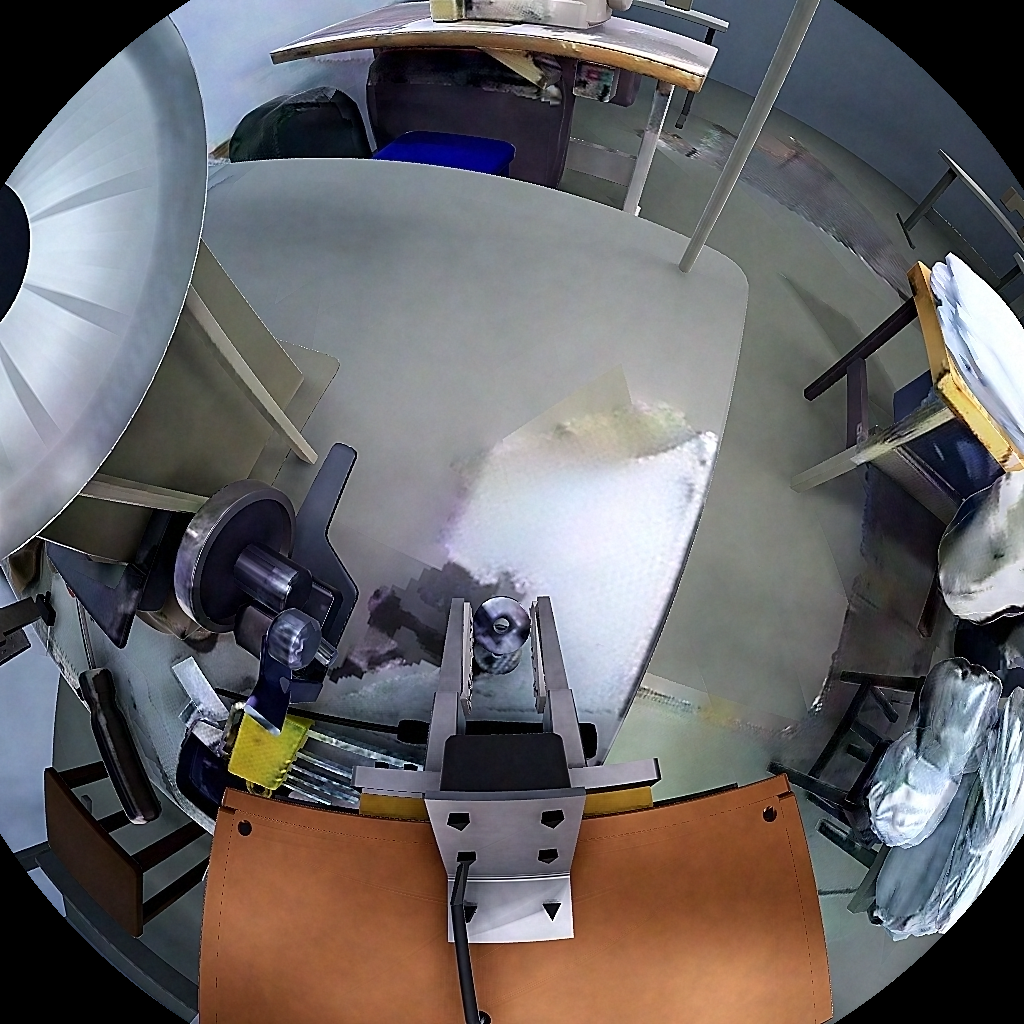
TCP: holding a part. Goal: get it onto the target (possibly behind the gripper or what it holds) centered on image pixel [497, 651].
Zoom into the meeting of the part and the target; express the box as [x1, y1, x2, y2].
[390, 520, 580, 710]
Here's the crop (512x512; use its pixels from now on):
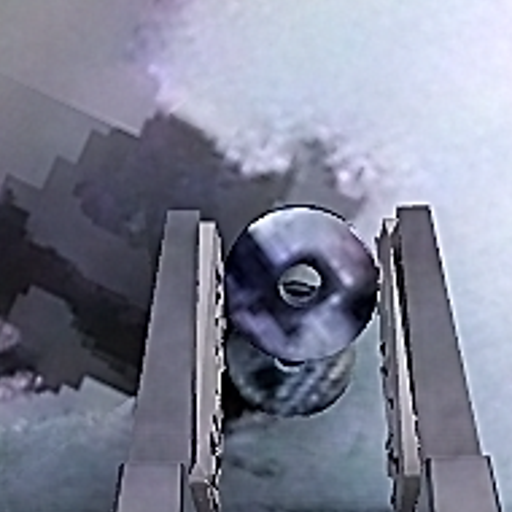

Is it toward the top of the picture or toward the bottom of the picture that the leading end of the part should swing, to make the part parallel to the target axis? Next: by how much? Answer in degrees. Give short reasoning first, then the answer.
Leading end at [300, 277]
10 mm back along its center line: [300, 286]
If it were straight, that would be at [300, 280]
The difference has a component of 6.5 px toward the bottom of the picture
At about 7.13 px/mm, that's 6.5 / 7.13 = 0.9 mm
Its back end leans asin(0.9 / 10) = 5° that way, so its leading end points toward the top of the picture
=> down, 5 degrees

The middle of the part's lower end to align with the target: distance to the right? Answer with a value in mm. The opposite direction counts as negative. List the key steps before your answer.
Leading end at [300, 277], target at [290, 355]
Gap along the axis ≈ 23.2 mm
Pushed straight on, it lands at [300, 273]
Its miss has a component of 9.3 px to the right
Scale that way ≈ 5.97 px/mm
Offset = 9.3 / 5.97 = 1.6 mm
=> -1.6

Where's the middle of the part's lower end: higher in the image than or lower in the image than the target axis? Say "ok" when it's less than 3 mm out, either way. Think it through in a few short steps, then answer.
Leading end at [300, 277], target at [290, 355]
Gap along the axis ≈ 23.2 mm
Pushed straight on, it lands at [300, 273]
Its miss has a component of 82.1 px toward the top of the picture
Scale that way ≈ 5.87 px/mm
Offset = 82.1 / 5.87 = 14.0 mm
=> higher
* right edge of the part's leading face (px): [374, 277]
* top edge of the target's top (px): [290, 290]
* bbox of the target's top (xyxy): [225, 291, 355, 419]
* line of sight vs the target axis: 6 degrees
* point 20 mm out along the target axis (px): [289, 368]
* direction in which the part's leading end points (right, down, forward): [-0.03, 0.14, 0.99]
